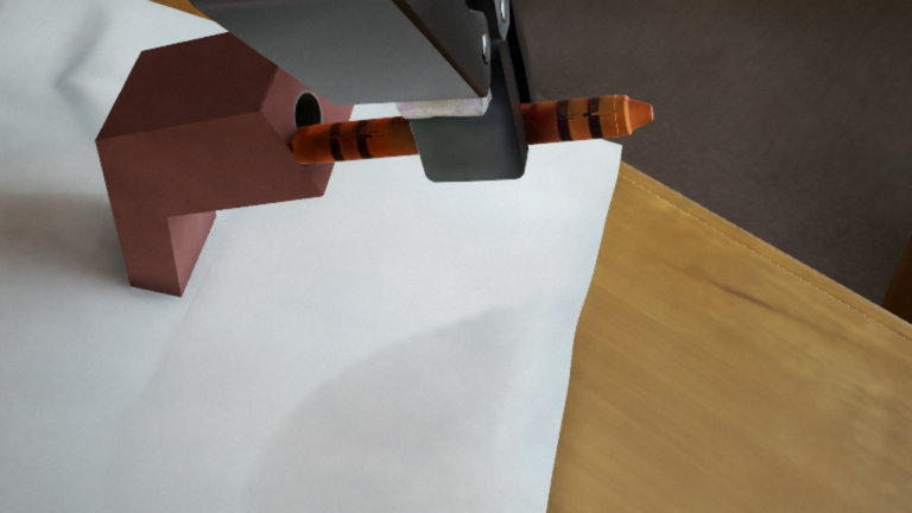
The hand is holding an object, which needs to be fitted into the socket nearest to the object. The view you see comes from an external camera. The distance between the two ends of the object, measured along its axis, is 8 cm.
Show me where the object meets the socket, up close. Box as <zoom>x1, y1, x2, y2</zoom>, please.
<zoom>200, 40, 440, 280</zoom>
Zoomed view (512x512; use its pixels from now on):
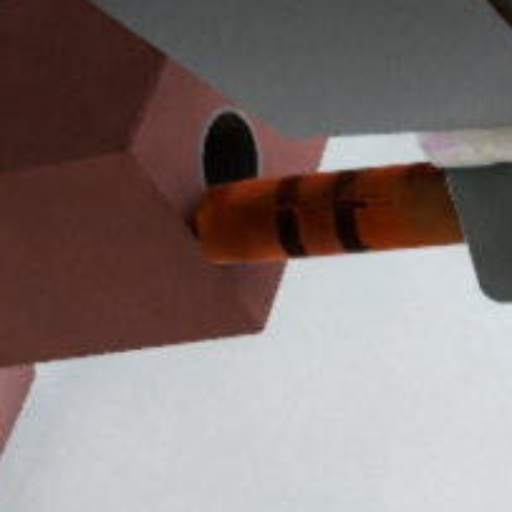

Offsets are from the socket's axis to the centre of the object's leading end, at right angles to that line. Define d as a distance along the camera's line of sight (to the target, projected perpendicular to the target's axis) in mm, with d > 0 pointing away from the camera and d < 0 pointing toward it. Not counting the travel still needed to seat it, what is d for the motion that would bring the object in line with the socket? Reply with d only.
8

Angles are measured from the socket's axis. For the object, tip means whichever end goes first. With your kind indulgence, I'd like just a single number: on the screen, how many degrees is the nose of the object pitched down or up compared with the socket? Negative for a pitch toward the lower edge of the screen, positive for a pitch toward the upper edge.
+3°

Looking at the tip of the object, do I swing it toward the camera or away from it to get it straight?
Away
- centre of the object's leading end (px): (211, 224)
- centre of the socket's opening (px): (231, 162)
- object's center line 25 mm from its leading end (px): (428, 203)
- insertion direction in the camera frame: [-0.90, 0.09, 0.43]
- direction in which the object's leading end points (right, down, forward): [-0.95, 0.06, 0.30]
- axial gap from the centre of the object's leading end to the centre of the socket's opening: 1 mm
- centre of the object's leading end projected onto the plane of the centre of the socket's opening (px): (203, 225)
